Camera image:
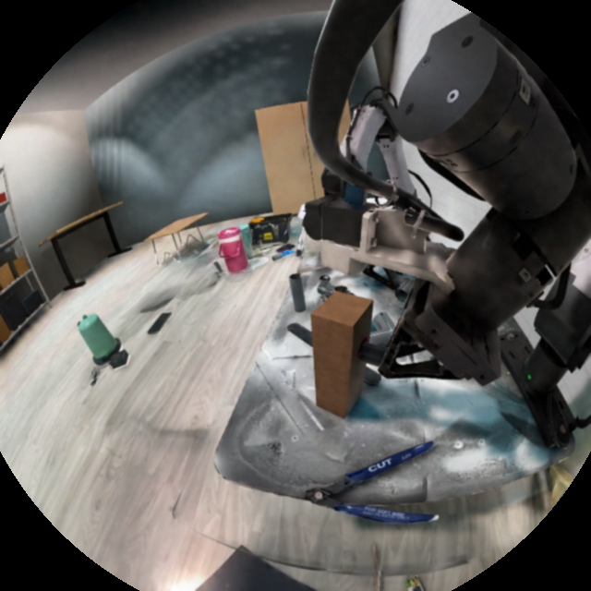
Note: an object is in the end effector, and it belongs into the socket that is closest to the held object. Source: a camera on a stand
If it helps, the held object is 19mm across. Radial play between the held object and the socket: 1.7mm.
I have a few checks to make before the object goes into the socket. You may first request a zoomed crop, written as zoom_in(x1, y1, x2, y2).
zoom_in(310, 300, 410, 400)
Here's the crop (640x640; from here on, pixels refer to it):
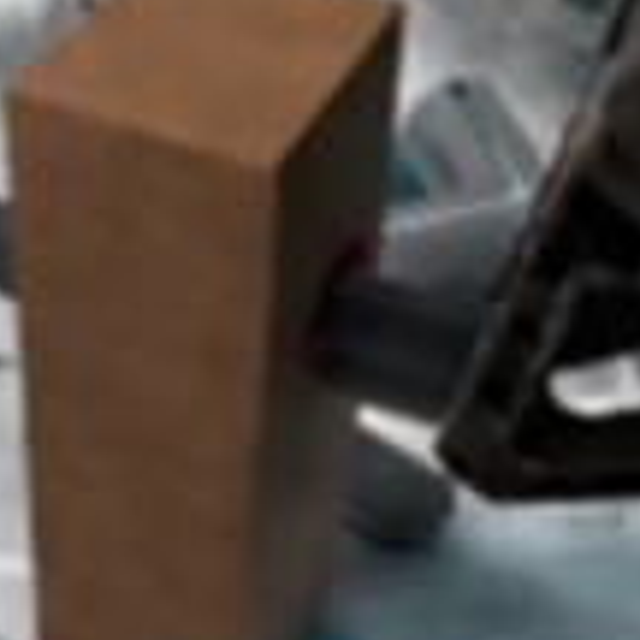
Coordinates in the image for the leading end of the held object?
(337, 330)
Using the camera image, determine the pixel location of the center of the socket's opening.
(336, 306)
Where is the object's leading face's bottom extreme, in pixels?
(317, 392)
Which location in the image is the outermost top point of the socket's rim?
(361, 233)
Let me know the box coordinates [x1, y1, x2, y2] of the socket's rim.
[304, 233, 365, 379]
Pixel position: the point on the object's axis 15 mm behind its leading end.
(430, 357)
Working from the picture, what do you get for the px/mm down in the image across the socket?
6.9
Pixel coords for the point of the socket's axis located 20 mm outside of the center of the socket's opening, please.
(463, 348)
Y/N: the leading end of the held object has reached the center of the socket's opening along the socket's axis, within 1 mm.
Yes
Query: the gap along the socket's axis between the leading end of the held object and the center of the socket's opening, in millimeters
0.7
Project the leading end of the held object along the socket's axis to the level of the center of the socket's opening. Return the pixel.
(332, 329)
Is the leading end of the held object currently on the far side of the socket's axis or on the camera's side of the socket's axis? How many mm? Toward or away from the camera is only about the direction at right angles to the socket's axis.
Can't tell exactly from this view: probably between 8.0 mm to the camera's side and 7.0 mm to the far side. A closer look or another angle would help.
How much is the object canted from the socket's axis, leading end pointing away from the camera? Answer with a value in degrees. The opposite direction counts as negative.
5
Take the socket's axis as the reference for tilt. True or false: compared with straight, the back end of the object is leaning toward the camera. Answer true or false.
true
